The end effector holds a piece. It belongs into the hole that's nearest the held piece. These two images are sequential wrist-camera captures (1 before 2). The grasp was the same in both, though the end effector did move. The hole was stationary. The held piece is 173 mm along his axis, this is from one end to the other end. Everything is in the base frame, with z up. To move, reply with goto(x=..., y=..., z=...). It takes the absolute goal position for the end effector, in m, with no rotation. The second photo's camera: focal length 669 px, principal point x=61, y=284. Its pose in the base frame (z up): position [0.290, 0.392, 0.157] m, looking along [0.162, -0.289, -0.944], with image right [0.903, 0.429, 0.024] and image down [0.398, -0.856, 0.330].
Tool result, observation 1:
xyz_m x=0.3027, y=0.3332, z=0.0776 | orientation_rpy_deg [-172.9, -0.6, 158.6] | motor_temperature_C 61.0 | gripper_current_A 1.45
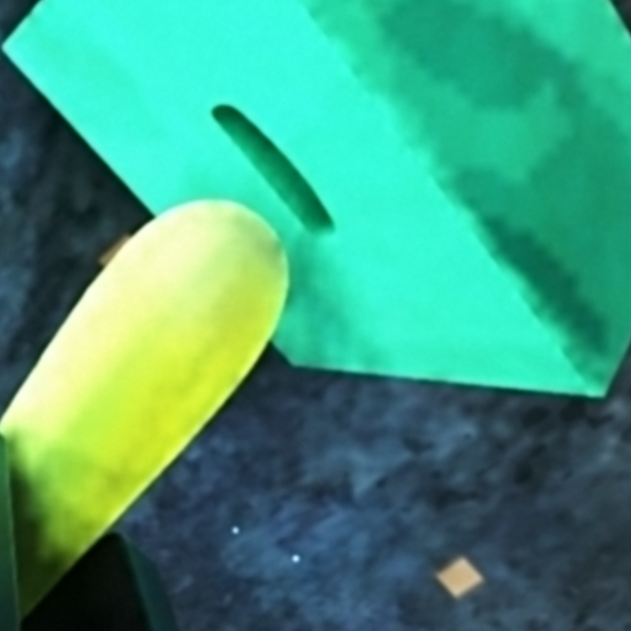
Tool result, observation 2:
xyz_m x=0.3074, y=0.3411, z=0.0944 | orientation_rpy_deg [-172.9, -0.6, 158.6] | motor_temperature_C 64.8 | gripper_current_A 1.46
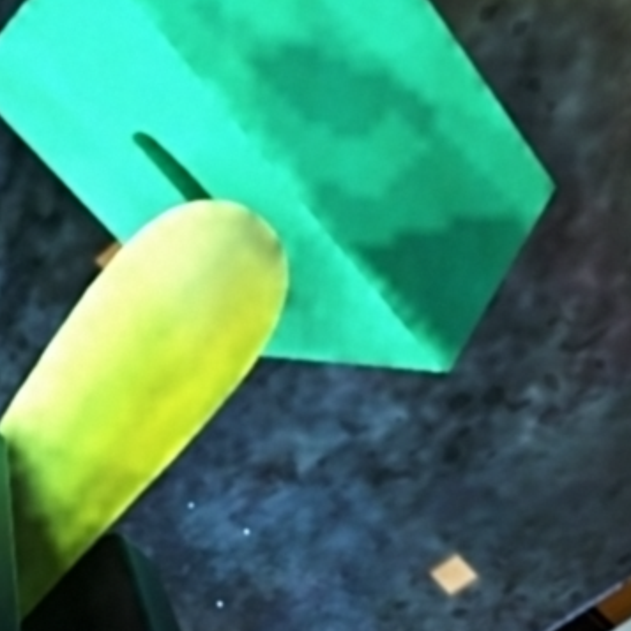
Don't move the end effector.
goto(x=0.3074, y=0.3411, z=0.0944)

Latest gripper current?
1.46 A
